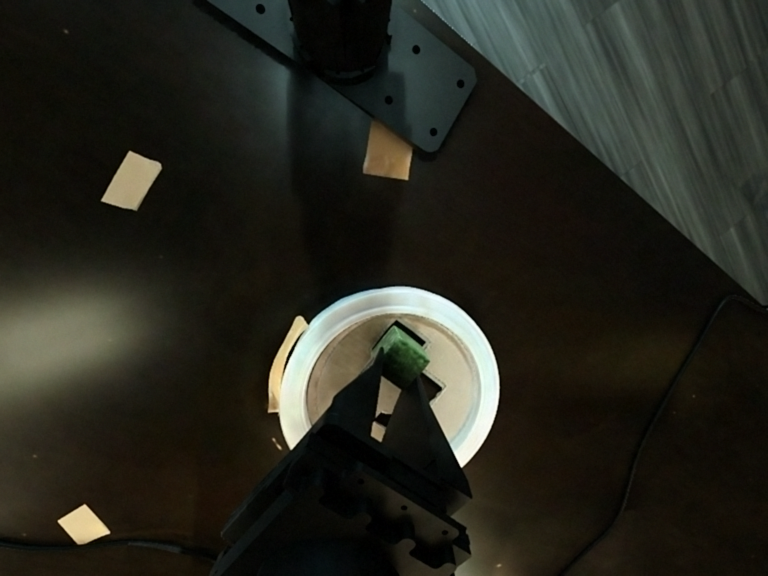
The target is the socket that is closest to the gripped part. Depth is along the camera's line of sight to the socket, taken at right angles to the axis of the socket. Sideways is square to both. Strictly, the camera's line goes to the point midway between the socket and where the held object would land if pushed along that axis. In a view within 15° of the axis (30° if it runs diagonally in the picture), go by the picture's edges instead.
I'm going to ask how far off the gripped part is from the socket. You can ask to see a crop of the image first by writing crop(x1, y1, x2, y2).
crop(320, 280, 460, 420)
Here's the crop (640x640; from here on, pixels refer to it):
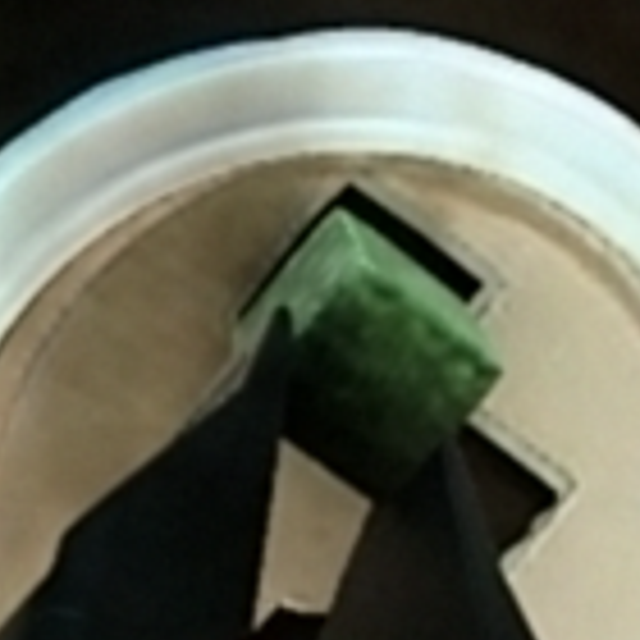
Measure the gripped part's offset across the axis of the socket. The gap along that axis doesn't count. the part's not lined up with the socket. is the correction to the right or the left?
to the right
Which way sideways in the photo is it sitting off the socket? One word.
left
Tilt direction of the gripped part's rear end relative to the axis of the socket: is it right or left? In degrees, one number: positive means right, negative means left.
-2
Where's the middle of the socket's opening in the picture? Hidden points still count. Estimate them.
[372, 300]
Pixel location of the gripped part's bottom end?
[348, 316]
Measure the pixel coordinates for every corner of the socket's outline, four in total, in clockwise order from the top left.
[350, 165], [509, 279], [393, 429], [231, 321]
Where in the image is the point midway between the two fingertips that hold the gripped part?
[346, 391]
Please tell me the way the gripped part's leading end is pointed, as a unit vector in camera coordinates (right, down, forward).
[-0.09, -0.15, 0.99]
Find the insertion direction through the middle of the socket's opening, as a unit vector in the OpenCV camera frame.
[-0.12, -0.15, 0.98]
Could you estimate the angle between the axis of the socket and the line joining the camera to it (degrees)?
24
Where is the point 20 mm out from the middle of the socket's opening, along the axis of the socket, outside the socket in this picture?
[395, 345]
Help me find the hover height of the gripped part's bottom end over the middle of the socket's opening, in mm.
4.1
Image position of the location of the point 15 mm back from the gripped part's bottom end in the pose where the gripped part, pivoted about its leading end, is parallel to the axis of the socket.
[364, 351]
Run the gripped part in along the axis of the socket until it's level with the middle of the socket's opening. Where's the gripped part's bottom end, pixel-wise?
[344, 307]
